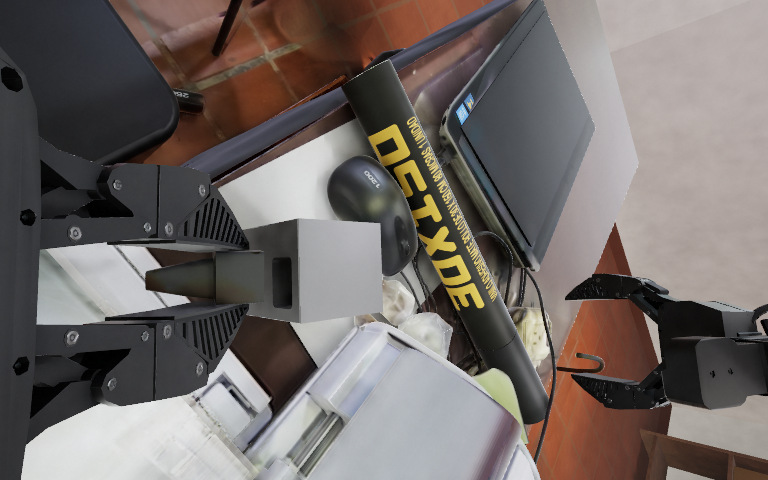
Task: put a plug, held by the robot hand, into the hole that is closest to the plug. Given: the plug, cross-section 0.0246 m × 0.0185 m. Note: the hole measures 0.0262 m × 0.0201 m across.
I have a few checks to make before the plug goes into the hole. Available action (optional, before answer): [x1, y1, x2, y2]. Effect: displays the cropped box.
[130, 180, 330, 380]
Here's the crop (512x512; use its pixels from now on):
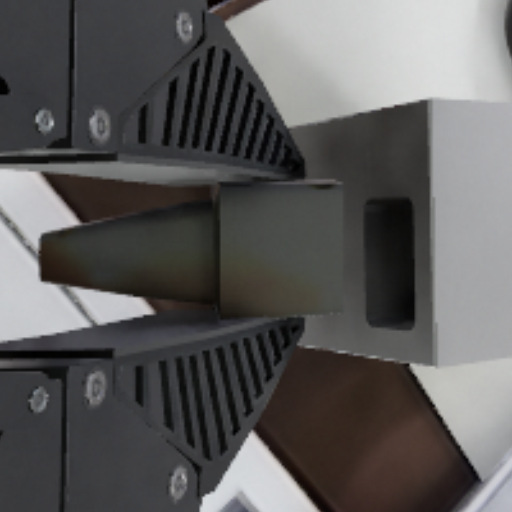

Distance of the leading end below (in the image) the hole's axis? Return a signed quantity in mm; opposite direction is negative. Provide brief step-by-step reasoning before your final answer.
Leading end at [337, 244], hole at [388, 262]
Gap along the axis ≈ 10.8 mm
Pushed straight in, it lands at [388, 242]
Its miss has a component of 20.2 px up in the image
Scale that way ≈ 5.03 px/mm
Offset = 20.2 / 5.03 = 4.0 mm
=> -4.0

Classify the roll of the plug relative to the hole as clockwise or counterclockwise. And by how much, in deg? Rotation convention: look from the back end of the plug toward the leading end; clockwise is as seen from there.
5 degrees clockwise

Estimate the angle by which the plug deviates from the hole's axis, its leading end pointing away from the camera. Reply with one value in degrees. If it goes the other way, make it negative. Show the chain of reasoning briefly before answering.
If it were straight, the plug would be seen about 64° from end-on
It's seen about 83° from end-on
Its back end leans 83 - 64 = 19° away from the camera, so its leading end points toward the camera
=> -19

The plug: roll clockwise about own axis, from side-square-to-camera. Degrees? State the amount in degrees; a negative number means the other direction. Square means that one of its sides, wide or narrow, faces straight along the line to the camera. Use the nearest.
6

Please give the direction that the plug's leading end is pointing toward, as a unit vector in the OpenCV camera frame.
[0.91, -0.01, 0.40]

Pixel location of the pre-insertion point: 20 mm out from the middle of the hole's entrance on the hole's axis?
[291, 268]

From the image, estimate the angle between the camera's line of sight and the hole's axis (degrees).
62

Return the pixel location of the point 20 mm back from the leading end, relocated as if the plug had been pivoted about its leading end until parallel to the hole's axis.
[232, 249]
